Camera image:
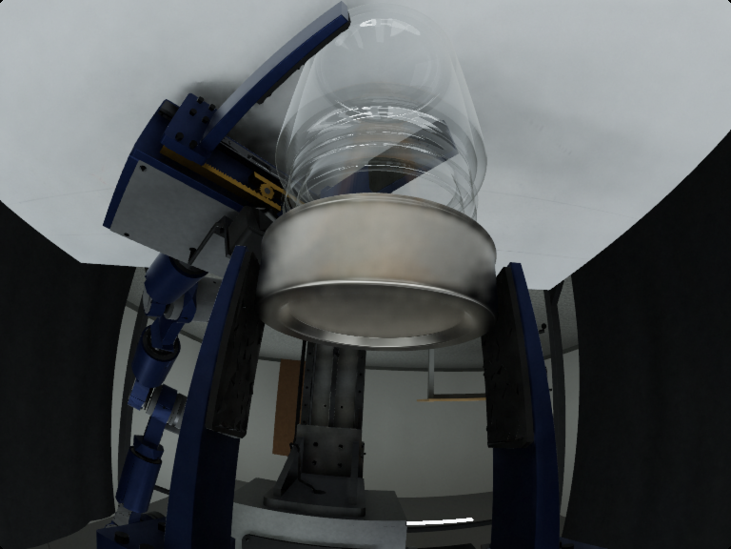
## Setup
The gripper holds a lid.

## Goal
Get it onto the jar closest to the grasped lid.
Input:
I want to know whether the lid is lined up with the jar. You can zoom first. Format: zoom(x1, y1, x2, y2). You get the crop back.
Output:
zoom(160, 0, 570, 410)
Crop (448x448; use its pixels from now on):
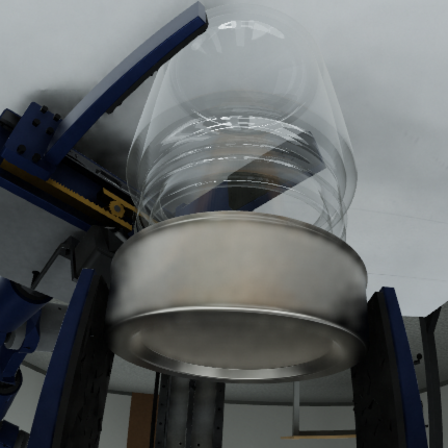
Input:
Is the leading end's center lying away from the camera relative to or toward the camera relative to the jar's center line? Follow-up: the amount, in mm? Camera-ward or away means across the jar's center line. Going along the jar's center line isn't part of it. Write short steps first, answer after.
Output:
Leading end at x=238, y=290, jar at x=239, y=252
Gap along the axis ≈ 9.1 mm
Pushed straight on, it lands at x=239, y=263
Its miss has a component of 10.4 px away from the camera
Scale that way ≈ 1.72 px/mm
Offset = 10.4 / 1.72 = 6.0 mm
=> Away, 6.0 mm
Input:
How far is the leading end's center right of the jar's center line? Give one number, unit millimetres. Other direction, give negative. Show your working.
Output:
Leading end at x=238, y=290, jar at x=239, y=252
Gap along the axis ≈ 9.1 mm
Pushed straight on, it lands at x=239, y=263
Its miss has a component of 1.0 px right
Scale that way ≈ 3.41 px/mm
Offset = 1.0 / 3.41 = 0.3 mm
=> 0.3
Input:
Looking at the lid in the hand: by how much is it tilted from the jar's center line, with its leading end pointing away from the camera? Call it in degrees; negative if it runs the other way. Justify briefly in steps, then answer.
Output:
Leading end at x=238, y=290
20 mm back along its center line: x=235, y=357
If it were straight, that would be at x=235, y=358
The difference has a component of 0.3 px toward the camera
At about 0.87 px/mm, that's 0.3 / 0.87 = 0.3 mm
Its tail end leans asin(0.3 / 20) = 1° that way, so its leading end points away from the camera
=> 1
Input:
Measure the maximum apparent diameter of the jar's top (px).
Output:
211 px
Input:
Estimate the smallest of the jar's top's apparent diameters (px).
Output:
116 px
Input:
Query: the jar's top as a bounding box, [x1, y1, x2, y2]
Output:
[134, 178, 345, 296]
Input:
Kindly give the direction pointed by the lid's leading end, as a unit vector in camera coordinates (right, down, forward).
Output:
[0.06, -0.91, 0.41]
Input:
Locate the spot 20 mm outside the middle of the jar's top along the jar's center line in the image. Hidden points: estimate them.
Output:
x=236, y=318
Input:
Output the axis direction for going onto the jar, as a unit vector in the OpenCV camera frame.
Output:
[0.05, -0.92, 0.39]
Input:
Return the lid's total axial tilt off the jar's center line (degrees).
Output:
1°
